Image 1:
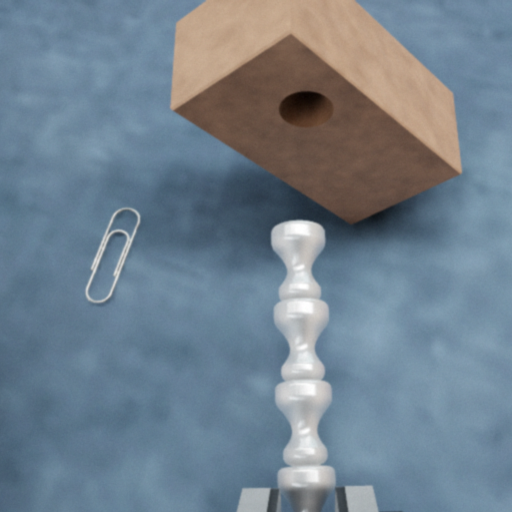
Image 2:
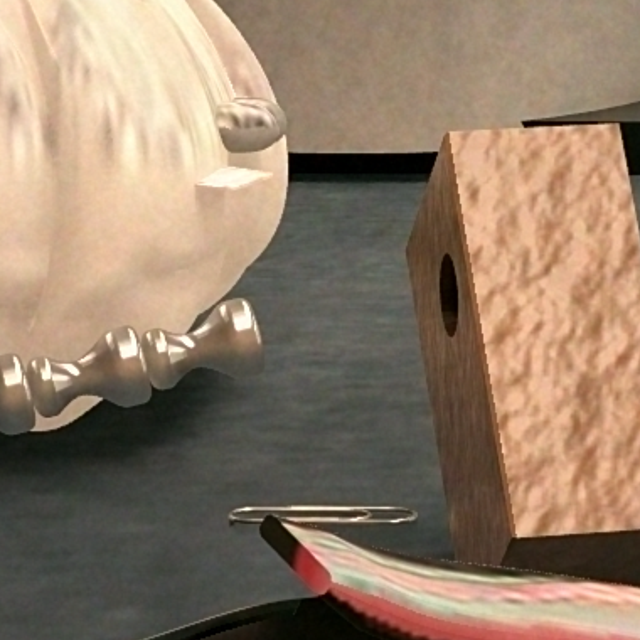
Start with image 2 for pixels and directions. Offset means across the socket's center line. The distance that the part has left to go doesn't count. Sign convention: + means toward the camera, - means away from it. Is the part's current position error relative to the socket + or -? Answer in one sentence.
The error is -.

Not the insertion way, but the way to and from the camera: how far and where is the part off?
3.2 mm too far from the camera

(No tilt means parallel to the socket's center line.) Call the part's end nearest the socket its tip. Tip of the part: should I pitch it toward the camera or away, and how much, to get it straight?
Away, 2°

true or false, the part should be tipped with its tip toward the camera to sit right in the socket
false

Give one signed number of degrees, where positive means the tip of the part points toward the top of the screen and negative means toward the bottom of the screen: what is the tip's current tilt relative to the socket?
11

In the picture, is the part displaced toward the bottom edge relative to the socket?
Yes

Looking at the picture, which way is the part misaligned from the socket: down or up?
Down

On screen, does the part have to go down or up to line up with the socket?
Up
